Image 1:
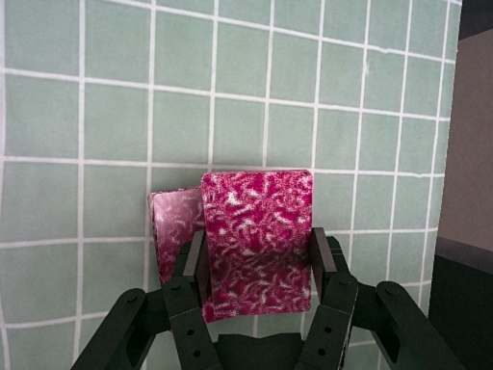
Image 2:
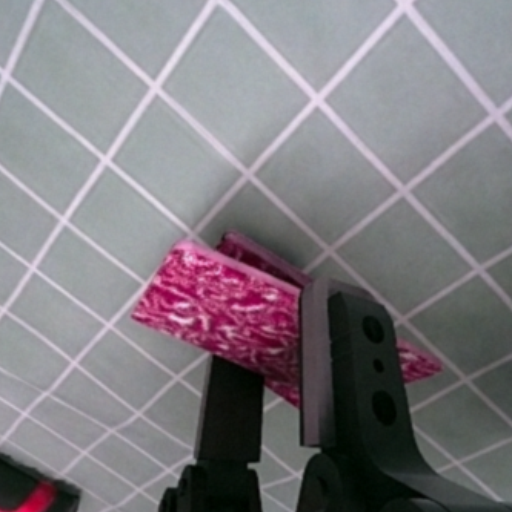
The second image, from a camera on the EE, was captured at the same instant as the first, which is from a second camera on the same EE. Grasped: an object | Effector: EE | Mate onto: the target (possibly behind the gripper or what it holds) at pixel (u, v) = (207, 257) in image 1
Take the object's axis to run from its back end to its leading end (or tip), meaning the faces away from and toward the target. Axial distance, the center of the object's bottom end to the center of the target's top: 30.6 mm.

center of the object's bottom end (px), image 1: (258, 245)
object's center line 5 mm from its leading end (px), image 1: (258, 249)
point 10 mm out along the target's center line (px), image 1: (210, 262)
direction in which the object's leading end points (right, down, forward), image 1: [0.04, -0.30, 0.95]
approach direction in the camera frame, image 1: [-0.31, -0.09, 0.94]
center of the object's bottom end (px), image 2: (278, 334)
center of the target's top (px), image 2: (277, 336)
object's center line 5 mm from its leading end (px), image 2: (275, 348)
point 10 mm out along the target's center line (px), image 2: (274, 352)
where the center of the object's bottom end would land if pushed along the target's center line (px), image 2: (288, 285)
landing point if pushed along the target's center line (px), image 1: (242, 232)

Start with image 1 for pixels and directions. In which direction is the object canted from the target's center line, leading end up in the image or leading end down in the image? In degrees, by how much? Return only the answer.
up, 12°

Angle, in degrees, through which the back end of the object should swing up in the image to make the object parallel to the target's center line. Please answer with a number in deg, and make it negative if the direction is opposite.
12

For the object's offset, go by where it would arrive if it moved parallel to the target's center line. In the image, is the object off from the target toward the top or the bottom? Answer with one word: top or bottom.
top

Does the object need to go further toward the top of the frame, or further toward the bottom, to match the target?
Further toward the bottom

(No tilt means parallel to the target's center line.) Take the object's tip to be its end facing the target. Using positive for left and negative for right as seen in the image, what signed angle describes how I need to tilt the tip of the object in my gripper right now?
20°

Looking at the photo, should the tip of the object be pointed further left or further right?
It should be pointed further left.

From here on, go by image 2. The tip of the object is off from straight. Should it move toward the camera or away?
away

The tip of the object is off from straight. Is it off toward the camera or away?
toward
